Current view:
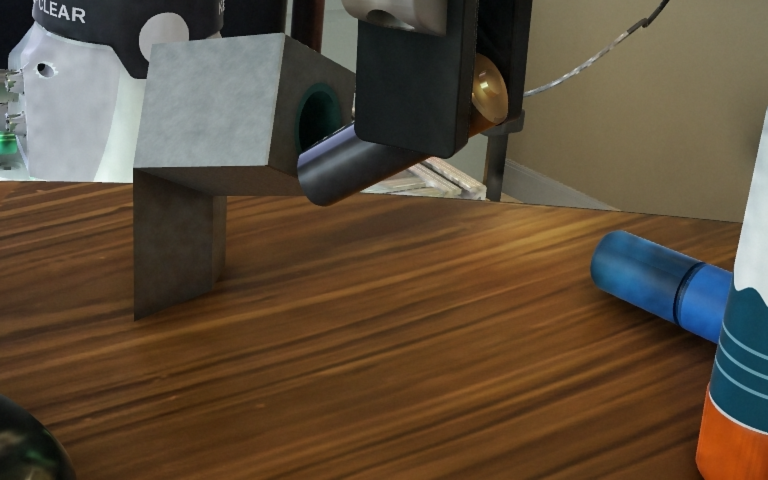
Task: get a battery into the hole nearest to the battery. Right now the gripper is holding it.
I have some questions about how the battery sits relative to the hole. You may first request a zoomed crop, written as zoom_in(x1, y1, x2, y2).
zoom_in(200, 0, 580, 380)
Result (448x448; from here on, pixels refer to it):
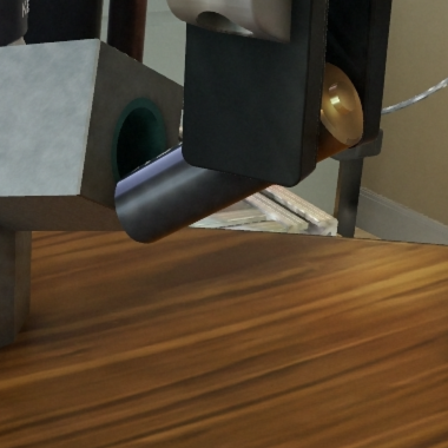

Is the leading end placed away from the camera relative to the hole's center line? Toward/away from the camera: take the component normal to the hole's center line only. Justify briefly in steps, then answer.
Leading end at [137, 210], hole at [138, 148]
Gap along the axis ≈ 5.2 mm
Pushed straight in, it lands at [114, 210]
Its miss has a component of 26.2 px toward the camera
Scale that way ≈ 3.17 px/mm
Offset = 26.2 / 3.17 = 8.3 mm
=> No

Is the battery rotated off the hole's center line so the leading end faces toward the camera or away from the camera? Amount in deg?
6° away

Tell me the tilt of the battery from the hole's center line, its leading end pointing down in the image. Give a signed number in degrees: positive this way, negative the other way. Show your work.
Leading end at [137, 210]
30 mm back along its center line: [257, 143]
If it were straight, that would be at [280, 208]
The difference has a component of 66.0 px up in the image
At about 5.88 px/mm, that's 66.0 / 5.88 = 11.2 mm
Its tail end leans asin(11.2 / 30) = 22° that way, so its leading end points down in the image
=> 22

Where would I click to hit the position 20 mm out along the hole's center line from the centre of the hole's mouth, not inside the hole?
[229, 145]

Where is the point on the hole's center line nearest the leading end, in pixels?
[161, 147]

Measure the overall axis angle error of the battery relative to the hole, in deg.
23
